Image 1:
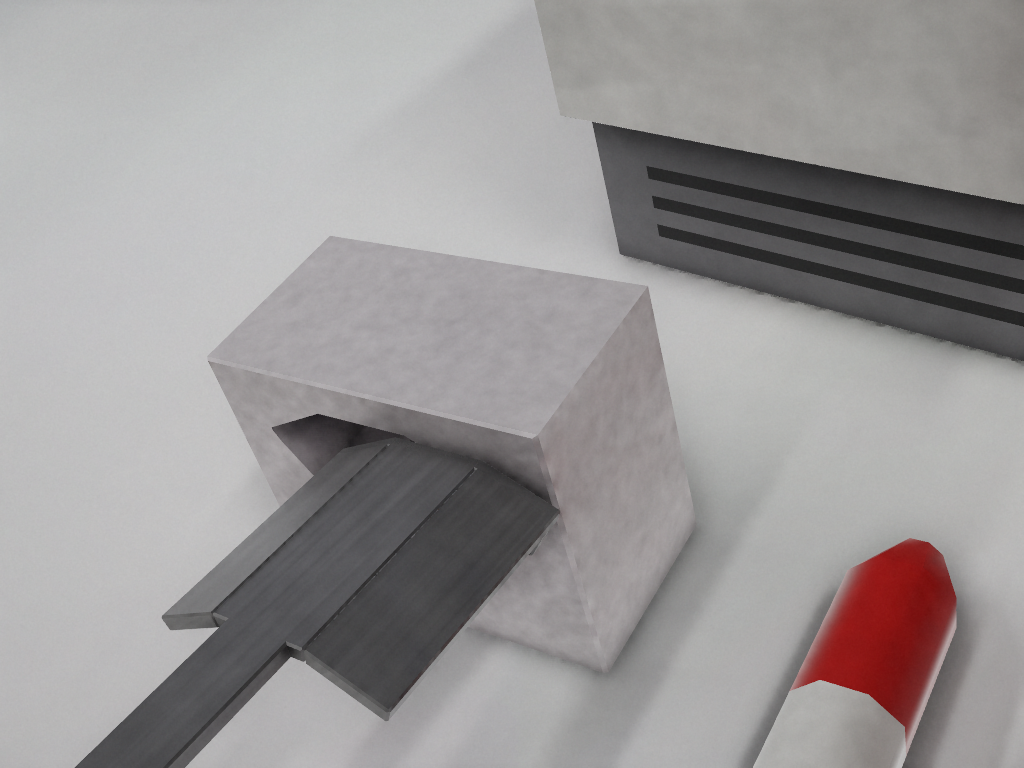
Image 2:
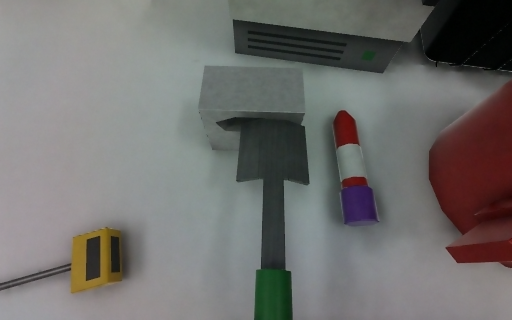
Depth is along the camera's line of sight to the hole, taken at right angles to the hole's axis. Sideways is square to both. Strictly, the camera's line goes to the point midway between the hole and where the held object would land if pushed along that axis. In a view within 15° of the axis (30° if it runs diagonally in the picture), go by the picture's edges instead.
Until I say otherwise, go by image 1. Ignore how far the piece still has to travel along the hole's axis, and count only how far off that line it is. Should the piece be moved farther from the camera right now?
Yes
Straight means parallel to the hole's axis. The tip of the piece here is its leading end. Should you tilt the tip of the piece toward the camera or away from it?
toward
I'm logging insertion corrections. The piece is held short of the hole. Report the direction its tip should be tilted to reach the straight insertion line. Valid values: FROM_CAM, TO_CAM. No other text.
TO_CAM
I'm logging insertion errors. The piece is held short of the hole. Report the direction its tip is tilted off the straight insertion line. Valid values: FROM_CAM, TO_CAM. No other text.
FROM_CAM
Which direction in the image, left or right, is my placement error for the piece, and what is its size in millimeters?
Right, 10 mm
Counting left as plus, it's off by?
-10 mm
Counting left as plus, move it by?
10 mm
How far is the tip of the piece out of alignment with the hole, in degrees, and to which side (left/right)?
5 degrees, right
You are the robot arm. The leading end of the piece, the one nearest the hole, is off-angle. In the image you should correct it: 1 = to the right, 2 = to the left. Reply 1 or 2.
2
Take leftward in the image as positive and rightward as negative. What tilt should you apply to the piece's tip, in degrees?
5°
